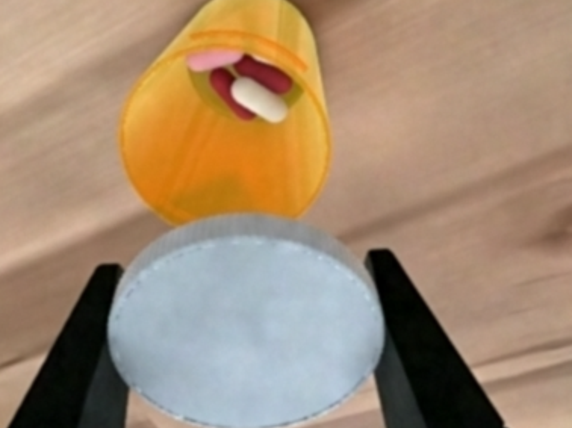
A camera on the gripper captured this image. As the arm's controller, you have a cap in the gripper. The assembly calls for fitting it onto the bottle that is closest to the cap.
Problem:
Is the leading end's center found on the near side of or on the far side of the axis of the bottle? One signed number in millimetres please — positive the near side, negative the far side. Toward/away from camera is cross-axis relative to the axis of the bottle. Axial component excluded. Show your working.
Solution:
Leading end at (246, 321), bottle at (223, 153)
Gap along the axis ≈ 24.4 mm
Pushed straight on, it lands at (255, 242)
Its miss has a component of 81.4 px to the far side
Scale that way ≈ 4.22 px/mm
Offset = 81.4 / 4.22 = 19.3 mm
Answer: -19.3
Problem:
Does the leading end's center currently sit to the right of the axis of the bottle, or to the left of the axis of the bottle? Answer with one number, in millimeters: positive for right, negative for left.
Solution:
9.7
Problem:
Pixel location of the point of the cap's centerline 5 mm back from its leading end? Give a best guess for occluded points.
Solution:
(246, 342)
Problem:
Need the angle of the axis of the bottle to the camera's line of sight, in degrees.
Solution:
26 deg
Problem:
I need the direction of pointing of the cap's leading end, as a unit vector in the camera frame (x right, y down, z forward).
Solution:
[-0.01, -0.56, 0.83]
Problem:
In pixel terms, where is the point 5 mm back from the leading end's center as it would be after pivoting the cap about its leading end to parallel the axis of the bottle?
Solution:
(243, 342)
